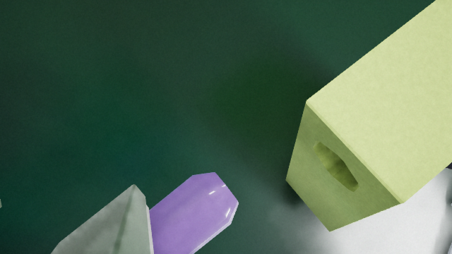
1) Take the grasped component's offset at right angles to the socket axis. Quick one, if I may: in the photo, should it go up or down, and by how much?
Down, 13.3 mm

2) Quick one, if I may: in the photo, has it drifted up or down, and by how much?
Up, 13.3 mm
